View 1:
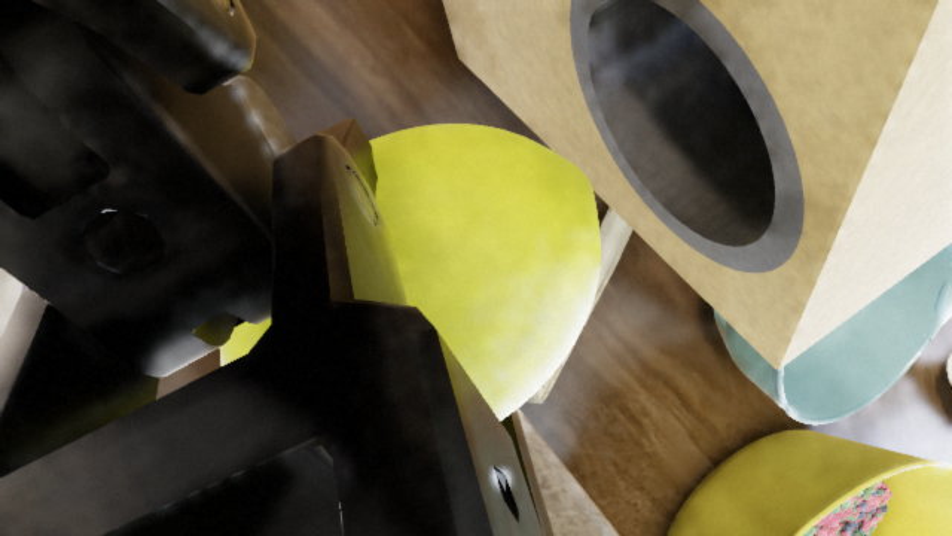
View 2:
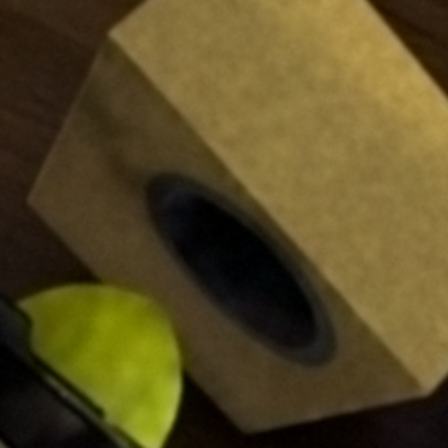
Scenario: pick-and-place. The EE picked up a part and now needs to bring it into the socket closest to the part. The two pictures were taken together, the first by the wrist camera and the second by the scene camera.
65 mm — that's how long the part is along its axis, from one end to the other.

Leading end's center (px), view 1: [586, 179]
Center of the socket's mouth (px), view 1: [670, 128]
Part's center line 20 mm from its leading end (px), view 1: [481, 247]
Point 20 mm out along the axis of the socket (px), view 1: [577, 188]
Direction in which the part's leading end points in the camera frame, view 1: [0.83, -0.54, 0.12]
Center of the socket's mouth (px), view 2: [238, 273]
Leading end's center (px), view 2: [159, 306]
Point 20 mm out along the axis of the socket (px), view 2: [179, 331]
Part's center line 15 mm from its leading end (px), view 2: [112, 352]
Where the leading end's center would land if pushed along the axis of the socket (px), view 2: [222, 246]
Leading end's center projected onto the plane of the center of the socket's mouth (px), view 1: [688, 112]
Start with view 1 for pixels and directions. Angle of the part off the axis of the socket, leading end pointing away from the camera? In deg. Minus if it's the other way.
-1
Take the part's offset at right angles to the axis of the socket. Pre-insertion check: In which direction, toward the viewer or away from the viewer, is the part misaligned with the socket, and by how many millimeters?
Toward the viewer, 8.3 mm
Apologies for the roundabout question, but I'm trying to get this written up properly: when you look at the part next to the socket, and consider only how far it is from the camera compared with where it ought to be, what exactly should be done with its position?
Move it farther from the camera
